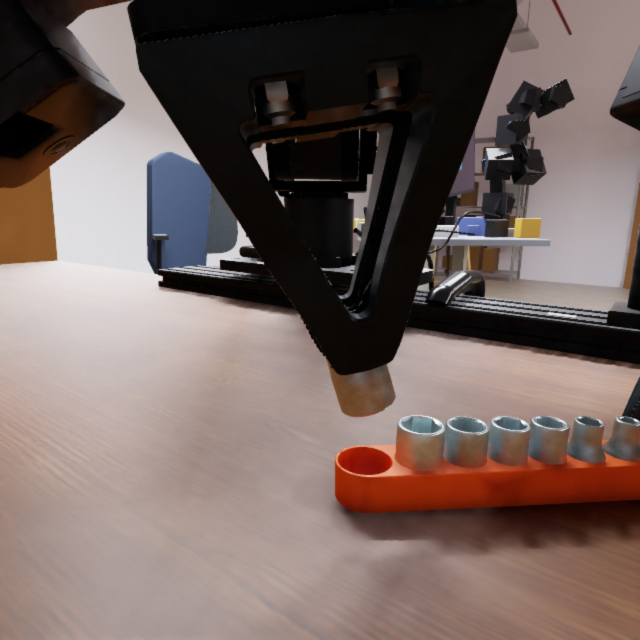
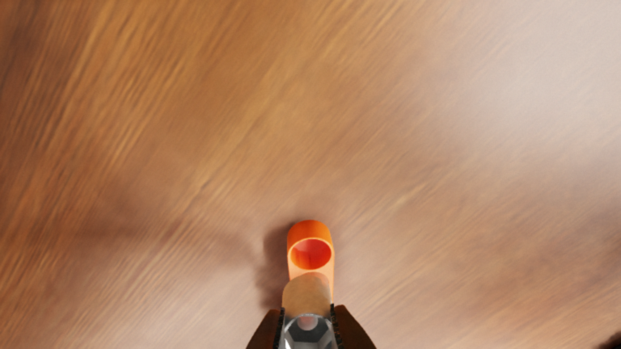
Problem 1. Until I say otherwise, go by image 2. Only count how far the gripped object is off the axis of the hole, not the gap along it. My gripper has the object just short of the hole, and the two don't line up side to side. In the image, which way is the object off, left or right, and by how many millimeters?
Left, 3.2 mm
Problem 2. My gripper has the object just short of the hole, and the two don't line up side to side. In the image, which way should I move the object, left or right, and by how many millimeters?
Right, 3.2 mm
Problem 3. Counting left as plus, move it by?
-3.2 mm
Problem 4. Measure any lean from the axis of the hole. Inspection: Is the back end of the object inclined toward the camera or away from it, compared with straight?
The back end is inclined 18° toward the camera.
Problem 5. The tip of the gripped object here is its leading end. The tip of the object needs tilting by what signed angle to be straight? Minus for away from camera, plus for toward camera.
+18°
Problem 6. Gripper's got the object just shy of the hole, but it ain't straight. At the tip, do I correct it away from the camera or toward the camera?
Toward
